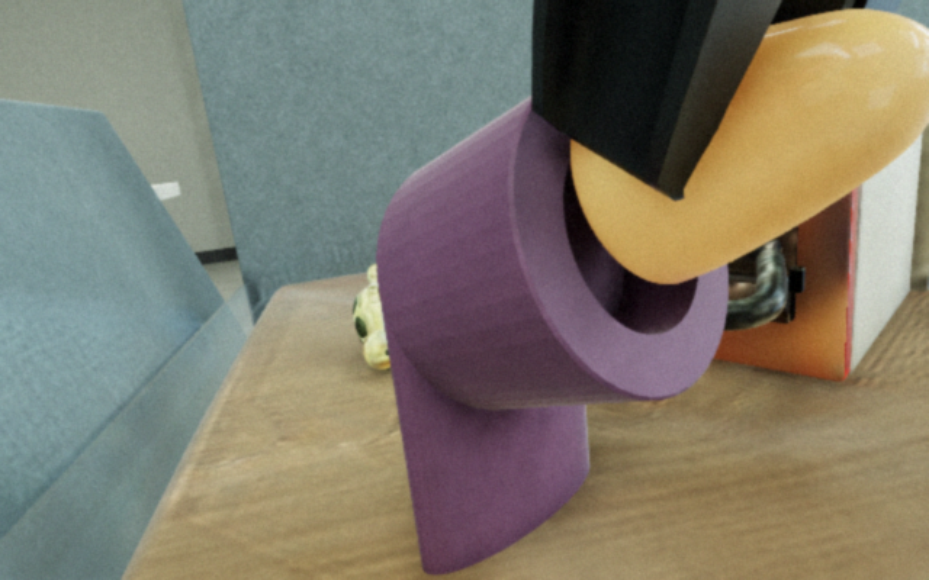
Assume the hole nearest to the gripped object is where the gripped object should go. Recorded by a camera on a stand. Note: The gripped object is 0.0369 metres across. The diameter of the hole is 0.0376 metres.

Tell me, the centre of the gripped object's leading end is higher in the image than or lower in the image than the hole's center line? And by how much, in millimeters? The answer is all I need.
Higher, 7.2 mm
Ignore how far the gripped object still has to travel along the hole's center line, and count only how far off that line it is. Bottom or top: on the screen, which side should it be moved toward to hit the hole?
bottom
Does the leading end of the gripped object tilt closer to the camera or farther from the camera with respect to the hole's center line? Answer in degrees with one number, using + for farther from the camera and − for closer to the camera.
4.3
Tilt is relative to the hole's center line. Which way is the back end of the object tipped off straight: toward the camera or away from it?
The back end is tipped toward the camera.
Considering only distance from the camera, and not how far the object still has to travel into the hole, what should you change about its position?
Move it closer to the camera
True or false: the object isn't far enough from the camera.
False
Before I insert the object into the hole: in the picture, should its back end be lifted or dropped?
Dropped
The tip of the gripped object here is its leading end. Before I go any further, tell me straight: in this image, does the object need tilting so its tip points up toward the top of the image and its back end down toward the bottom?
Yes
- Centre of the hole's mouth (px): [637, 230]
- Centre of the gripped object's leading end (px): [641, 186]
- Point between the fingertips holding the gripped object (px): [670, 156]
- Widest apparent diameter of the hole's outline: 211 px
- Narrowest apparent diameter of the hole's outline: 124 px
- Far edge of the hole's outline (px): [688, 209]
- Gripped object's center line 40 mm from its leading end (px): [893, 72]
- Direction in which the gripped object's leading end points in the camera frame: [-0.53, 0.21, 0.82]
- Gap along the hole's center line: 1.8 mm
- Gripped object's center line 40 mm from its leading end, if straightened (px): [904, 81]
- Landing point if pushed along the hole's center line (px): [633, 189]
